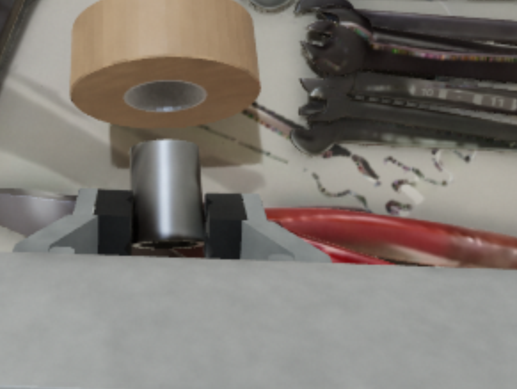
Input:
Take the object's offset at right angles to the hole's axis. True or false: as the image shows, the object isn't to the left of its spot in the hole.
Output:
False
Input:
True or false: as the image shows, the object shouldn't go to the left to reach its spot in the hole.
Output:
True
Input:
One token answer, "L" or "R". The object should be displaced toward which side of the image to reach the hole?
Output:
R
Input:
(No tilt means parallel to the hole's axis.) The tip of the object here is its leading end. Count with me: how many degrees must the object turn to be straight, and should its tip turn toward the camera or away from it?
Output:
5 degrees, away from the camera.
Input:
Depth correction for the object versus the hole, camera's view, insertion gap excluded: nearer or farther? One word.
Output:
farther
